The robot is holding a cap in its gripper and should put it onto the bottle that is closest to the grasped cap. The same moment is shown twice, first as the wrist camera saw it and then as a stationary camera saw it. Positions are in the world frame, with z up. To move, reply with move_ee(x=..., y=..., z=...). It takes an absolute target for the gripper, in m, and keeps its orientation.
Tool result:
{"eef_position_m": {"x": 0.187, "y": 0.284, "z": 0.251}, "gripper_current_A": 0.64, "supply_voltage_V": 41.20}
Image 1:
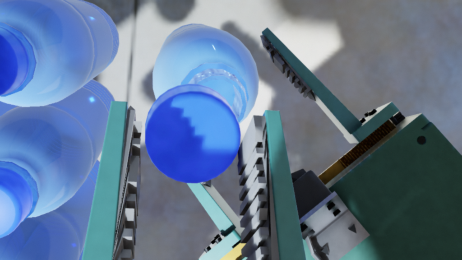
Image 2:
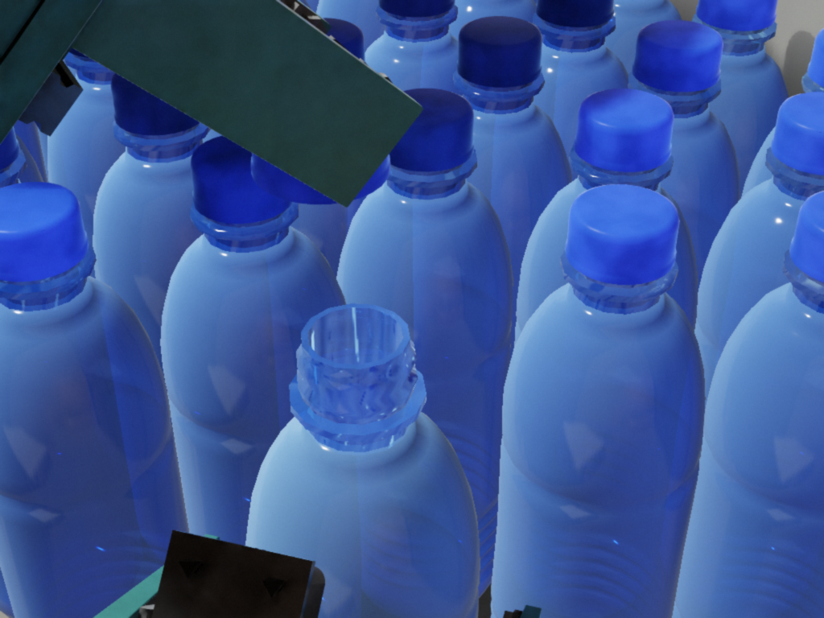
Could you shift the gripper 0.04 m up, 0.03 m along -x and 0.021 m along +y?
move_ee(x=0.157, y=0.305, z=0.291)
